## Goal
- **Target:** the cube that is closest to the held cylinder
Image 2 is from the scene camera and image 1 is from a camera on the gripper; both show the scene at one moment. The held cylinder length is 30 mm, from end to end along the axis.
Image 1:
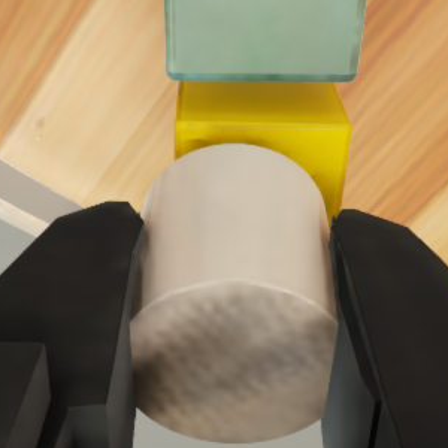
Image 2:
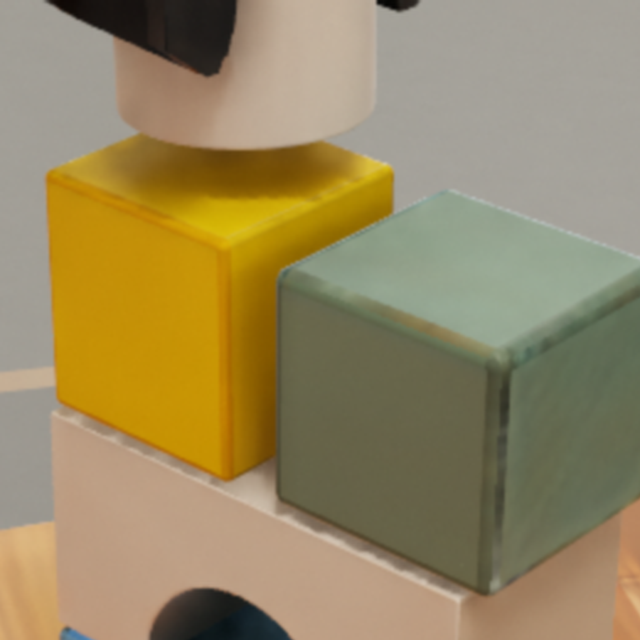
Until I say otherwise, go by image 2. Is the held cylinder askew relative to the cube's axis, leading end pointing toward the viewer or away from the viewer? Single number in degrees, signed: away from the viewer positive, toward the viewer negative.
-2.6
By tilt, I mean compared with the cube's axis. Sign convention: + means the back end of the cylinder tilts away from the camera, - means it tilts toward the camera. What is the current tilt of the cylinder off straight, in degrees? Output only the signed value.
+2.6
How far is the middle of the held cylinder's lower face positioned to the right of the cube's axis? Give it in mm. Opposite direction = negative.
+2.8
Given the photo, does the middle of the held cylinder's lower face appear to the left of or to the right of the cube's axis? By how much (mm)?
right, 2.8 mm
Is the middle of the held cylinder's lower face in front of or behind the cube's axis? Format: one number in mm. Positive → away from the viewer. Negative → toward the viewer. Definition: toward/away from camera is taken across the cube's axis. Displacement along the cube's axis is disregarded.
+3.1
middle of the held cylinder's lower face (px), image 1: [233, 221]
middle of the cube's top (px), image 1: [258, 201]
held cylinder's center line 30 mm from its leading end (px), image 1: [233, 371]
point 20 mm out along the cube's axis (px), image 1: [266, 279]
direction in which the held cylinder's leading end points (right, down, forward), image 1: [0.01, -0.55, 0.84]
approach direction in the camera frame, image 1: [-0.01, -0.51, 0.86]
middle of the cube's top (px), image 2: [220, 165]
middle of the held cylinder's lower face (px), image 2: [245, 106]
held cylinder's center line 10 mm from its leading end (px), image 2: [244, 18]
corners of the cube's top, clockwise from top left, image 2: [40, 166], [217, 97], [400, 163], [224, 241]
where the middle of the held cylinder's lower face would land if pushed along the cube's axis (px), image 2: [246, 154]
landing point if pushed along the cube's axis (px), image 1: [232, 201]
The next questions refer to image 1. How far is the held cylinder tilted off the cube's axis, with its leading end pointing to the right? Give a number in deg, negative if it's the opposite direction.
+1.5
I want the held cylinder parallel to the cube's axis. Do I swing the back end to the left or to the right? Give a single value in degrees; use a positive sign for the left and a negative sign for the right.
-1.5
